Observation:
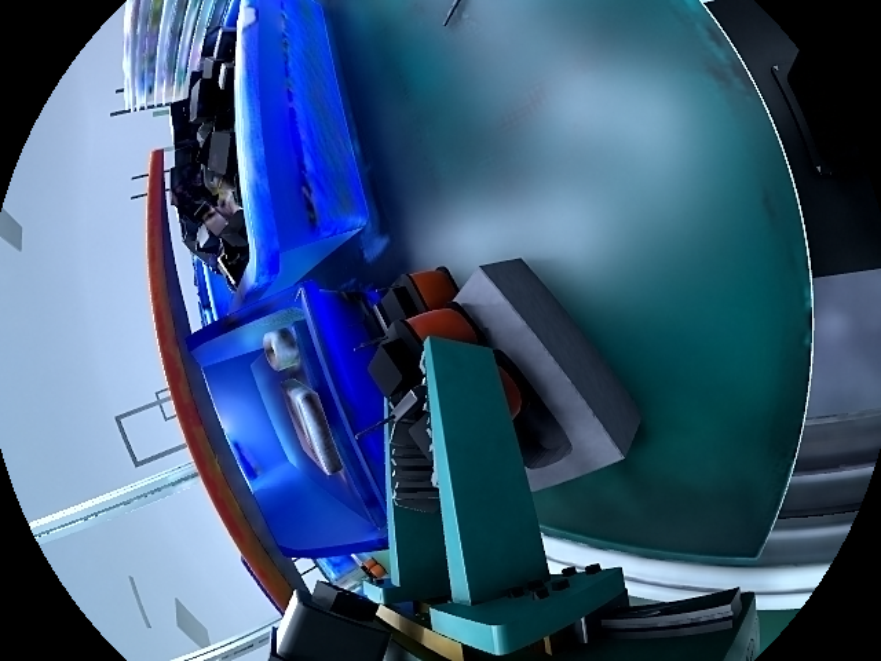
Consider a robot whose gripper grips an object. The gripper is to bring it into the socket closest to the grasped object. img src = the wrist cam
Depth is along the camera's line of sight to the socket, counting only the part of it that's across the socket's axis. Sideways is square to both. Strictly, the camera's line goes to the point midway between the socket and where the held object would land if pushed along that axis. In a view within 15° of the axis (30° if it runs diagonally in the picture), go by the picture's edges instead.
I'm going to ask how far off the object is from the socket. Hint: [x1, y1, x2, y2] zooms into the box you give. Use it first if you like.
[280, 140, 690, 550]
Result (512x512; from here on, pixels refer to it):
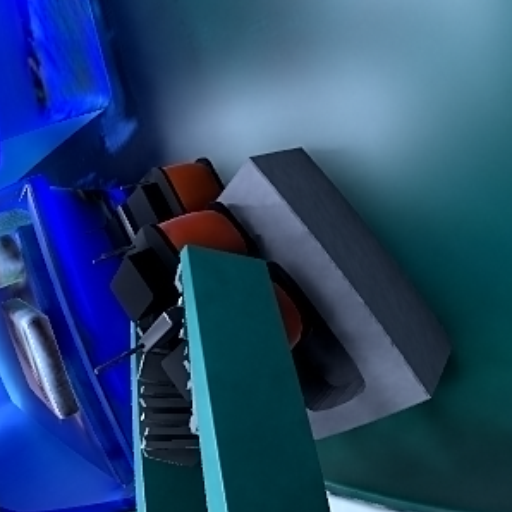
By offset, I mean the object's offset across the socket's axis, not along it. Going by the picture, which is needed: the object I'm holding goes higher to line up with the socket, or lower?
lower
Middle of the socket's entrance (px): (294,341)
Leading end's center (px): (243,282)
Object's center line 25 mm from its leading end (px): (190,313)
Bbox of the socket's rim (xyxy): [231, 261, 363, 410]
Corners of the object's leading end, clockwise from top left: (217,194), (319,326), (266,361), (180,245)
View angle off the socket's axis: 44°
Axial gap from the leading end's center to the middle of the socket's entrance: 4.9 mm
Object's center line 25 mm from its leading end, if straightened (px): (189,312)
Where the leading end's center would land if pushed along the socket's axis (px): (252,277)
